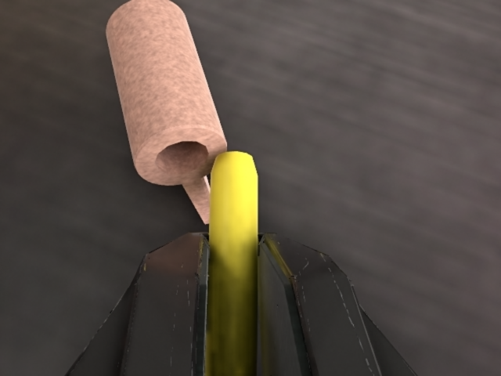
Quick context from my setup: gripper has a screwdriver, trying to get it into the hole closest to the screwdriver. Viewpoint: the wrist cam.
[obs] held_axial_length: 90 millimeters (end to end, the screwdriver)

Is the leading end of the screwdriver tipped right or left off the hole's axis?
right
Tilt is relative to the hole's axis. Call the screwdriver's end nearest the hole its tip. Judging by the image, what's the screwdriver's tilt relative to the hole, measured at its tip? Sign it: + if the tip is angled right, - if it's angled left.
17°
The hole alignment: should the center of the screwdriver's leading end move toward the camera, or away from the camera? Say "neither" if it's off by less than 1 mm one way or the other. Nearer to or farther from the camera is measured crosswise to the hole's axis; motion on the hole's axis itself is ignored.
toward
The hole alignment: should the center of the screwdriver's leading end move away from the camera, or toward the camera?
toward
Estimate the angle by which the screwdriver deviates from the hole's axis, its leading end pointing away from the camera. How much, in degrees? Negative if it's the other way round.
-11
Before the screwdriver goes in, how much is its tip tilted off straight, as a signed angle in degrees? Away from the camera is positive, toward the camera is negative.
-11°
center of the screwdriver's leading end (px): (234, 158)
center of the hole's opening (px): (182, 158)
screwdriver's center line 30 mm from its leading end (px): (232, 330)
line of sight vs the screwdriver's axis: 67°
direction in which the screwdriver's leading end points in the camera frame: [0.00, -0.94, 0.34]
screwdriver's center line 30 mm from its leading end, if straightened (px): (285, 313)
